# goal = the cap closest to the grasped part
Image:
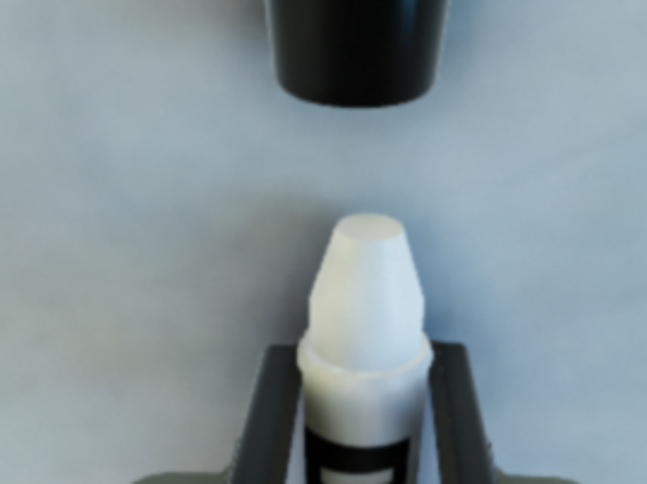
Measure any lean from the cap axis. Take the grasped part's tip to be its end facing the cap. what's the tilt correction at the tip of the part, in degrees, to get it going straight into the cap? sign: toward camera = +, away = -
+10°

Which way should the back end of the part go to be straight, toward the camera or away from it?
Away from the camera, by 10°.

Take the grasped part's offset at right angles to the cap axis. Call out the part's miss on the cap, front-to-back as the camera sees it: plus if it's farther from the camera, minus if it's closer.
+3 mm

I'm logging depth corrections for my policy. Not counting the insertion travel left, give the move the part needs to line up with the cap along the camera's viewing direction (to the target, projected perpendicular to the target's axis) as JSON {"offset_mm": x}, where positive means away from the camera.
{"offset_mm": -3}

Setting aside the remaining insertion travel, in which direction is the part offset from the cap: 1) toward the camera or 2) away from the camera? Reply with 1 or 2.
2

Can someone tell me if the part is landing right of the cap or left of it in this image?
It's landing right of it.

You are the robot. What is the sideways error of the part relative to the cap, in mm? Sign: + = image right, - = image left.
+2 mm
